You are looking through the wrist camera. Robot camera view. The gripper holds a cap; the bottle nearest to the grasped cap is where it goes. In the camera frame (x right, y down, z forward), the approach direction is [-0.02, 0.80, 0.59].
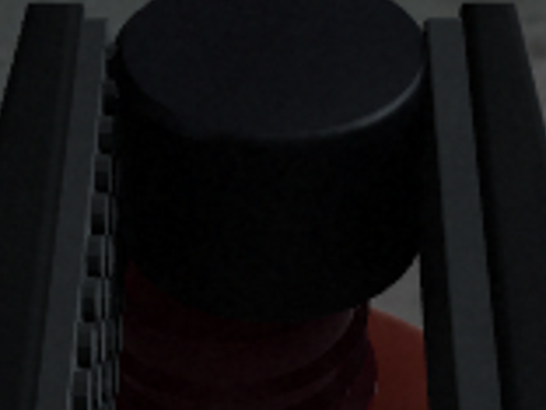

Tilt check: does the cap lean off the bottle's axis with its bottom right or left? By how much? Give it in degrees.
Left, 1 degree
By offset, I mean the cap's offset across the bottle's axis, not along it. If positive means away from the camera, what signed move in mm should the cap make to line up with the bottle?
-1.8 mm
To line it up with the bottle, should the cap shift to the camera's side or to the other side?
the camera's side
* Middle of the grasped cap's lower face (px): (274, 224)
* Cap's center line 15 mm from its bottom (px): (274, 80)
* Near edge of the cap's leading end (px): (278, 326)
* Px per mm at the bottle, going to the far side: 7.6
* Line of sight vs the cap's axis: 51 degrees
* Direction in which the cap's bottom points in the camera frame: [-0.03, 0.81, 0.59]
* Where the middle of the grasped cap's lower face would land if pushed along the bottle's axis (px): (274, 245)
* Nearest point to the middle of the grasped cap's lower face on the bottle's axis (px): (228, 238)
